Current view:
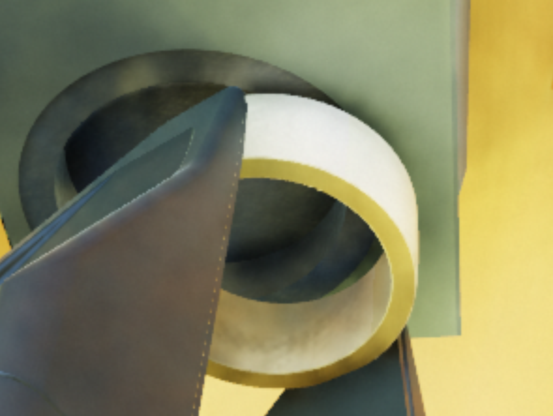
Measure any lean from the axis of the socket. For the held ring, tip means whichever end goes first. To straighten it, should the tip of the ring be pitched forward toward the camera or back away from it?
The tip should be pitched forward toward the camera.

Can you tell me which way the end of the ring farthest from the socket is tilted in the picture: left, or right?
Left

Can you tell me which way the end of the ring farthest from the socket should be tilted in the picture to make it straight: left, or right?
Right

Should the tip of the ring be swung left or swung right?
It should be swung left.

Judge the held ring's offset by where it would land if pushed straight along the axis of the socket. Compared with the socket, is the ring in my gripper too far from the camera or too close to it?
It's too close to the camera.

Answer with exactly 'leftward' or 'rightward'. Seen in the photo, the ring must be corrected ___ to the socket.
leftward

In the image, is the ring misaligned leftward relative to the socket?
No

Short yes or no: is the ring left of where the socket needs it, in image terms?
No
